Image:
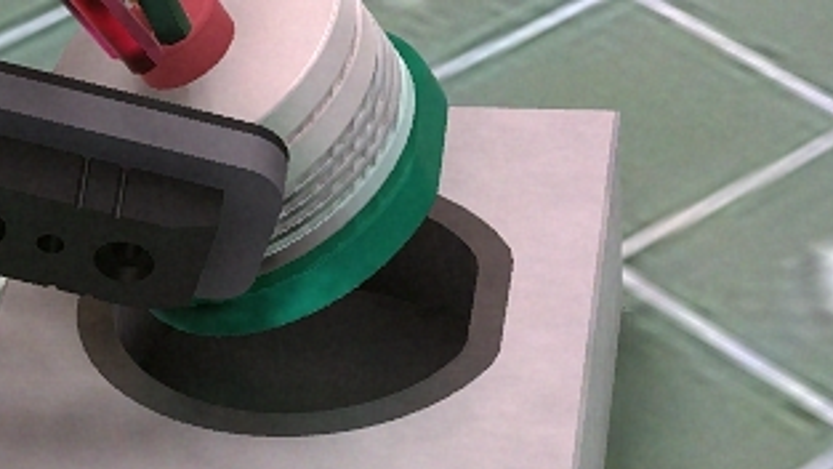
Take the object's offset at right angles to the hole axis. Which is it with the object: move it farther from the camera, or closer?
Move it closer to the camera, 7.5 mm.

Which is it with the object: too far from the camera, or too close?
Too far from the camera, 7.5 mm.

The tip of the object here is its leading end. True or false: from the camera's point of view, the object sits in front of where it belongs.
False

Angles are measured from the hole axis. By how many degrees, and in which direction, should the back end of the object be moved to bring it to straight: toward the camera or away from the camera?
6.9°, away from the camera

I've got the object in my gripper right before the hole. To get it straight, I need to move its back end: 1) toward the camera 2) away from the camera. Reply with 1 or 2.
2

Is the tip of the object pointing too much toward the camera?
No

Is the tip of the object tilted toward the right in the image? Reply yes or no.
yes
